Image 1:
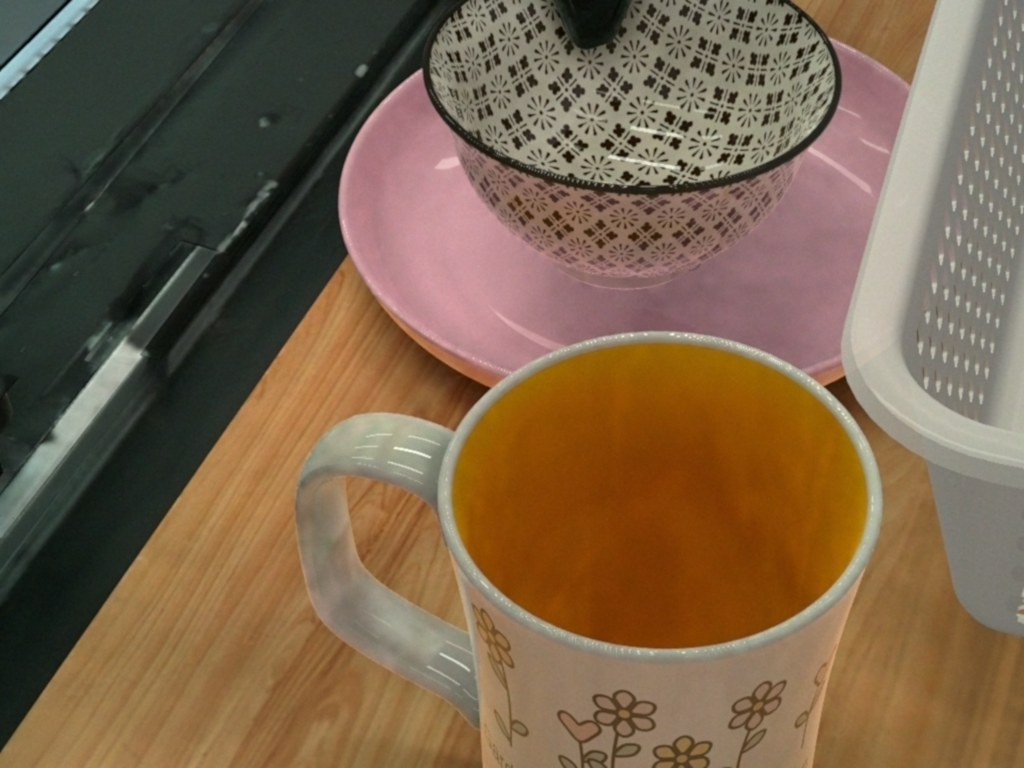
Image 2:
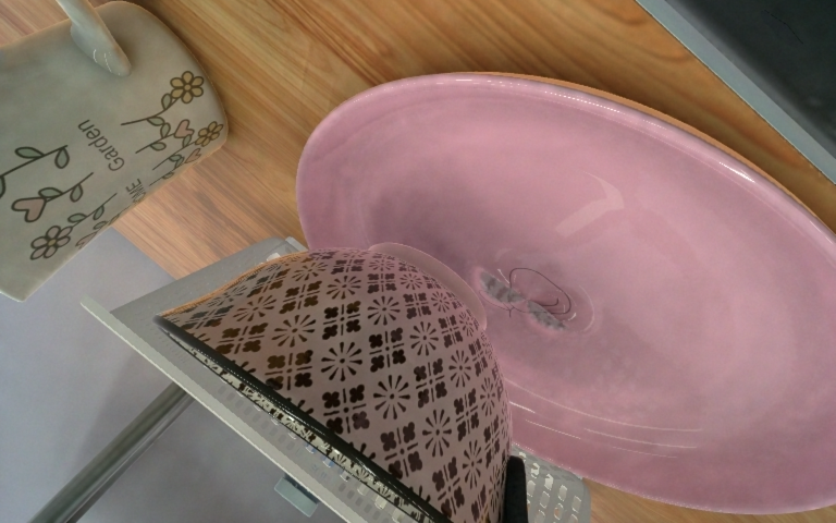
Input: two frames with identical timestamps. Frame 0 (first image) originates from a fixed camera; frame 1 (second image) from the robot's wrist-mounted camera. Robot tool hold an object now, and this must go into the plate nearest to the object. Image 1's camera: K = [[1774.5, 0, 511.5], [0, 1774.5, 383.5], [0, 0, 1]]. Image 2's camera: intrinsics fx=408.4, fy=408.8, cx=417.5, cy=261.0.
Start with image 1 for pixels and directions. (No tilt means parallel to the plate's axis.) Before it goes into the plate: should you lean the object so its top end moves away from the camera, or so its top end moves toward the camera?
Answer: toward

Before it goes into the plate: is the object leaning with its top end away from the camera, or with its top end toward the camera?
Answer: away

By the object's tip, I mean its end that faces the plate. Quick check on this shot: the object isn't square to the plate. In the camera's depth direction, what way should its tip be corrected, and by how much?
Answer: Away from the camera, 2°

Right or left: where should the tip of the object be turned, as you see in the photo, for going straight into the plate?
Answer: right

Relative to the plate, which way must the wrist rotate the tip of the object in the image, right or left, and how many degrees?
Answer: Right, 3 degrees

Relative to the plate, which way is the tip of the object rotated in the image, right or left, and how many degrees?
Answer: Left, 3 degrees

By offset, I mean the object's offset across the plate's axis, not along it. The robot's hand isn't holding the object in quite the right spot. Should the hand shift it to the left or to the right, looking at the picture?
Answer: It should shift it to the right.

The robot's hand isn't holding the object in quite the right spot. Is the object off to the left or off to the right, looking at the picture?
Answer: It's off to the left.

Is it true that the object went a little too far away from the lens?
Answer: No
